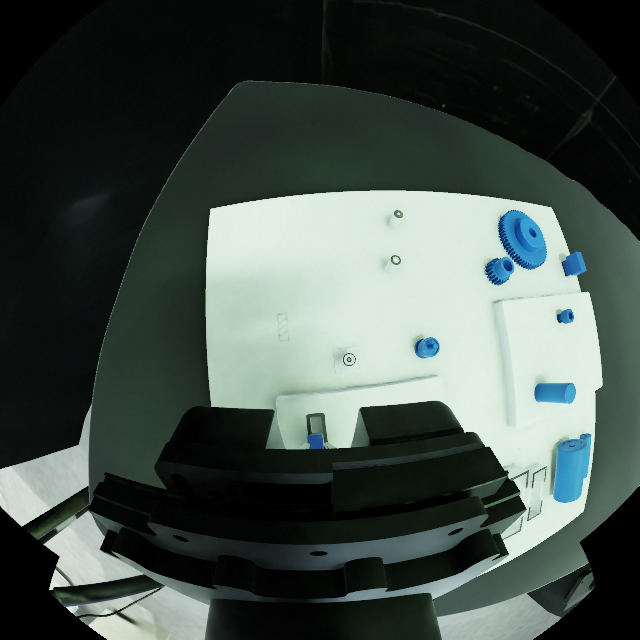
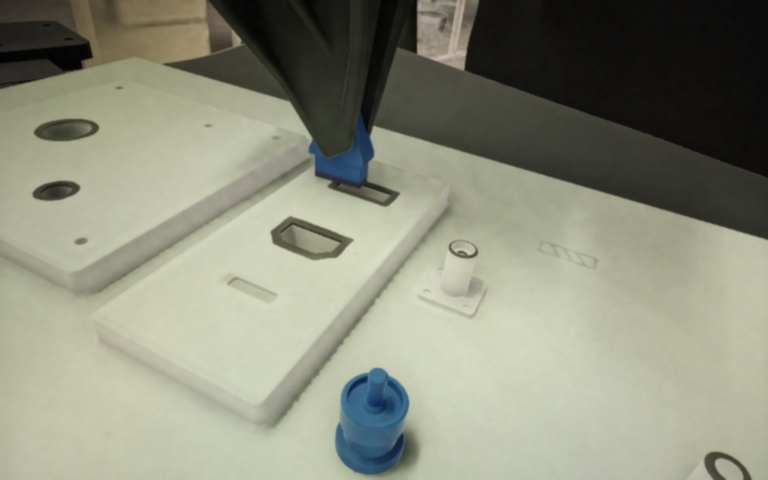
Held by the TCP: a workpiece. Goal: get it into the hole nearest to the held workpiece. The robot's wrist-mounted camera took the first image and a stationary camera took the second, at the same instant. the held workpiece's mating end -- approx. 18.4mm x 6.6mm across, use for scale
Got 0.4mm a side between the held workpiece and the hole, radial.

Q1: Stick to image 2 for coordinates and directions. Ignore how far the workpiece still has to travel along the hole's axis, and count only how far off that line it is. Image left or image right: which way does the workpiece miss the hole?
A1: Image left
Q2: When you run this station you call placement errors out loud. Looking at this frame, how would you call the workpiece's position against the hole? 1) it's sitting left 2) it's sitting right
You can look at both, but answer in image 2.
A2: 1
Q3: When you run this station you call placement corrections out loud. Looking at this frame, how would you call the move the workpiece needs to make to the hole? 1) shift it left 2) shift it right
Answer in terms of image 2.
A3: 2
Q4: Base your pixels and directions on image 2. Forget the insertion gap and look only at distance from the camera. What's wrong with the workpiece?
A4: Too far from the camera.
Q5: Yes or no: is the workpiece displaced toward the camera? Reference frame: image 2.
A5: No
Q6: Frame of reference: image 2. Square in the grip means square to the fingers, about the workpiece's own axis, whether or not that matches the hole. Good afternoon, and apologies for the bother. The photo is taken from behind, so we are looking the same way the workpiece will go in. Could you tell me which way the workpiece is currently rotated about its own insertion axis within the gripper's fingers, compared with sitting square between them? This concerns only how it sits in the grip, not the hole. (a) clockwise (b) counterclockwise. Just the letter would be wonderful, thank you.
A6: b
